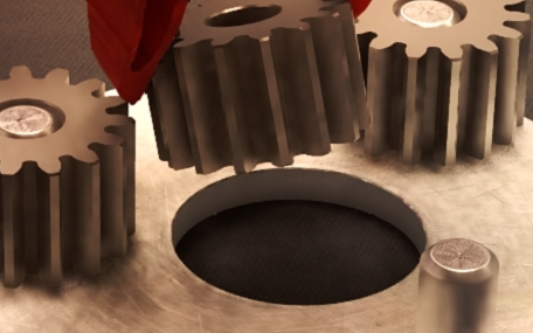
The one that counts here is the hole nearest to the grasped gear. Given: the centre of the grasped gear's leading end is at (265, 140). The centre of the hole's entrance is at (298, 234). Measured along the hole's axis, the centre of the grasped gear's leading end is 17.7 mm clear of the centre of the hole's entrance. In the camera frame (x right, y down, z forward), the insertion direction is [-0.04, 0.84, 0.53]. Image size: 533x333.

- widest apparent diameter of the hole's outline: 254 px
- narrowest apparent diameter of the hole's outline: 135 px
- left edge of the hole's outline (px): (170, 230)
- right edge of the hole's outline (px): (426, 238)
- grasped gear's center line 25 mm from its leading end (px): (243, 18)
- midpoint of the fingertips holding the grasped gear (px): (245, 59)
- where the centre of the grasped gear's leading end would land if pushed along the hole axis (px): (263, 216)
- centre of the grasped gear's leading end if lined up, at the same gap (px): (301, 157)
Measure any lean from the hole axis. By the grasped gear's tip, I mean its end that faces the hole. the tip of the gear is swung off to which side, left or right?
right
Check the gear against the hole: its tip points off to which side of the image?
Right
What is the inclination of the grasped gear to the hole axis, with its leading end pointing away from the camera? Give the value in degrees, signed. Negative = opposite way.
-14
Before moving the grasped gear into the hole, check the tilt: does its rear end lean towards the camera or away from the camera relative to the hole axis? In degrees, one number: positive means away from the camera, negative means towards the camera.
14
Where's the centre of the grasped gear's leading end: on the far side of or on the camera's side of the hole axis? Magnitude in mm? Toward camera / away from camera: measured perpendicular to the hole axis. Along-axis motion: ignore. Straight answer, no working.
far side, 6.3 mm
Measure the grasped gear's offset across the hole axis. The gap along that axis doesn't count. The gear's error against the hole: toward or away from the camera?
Away
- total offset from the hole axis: 9.6 mm
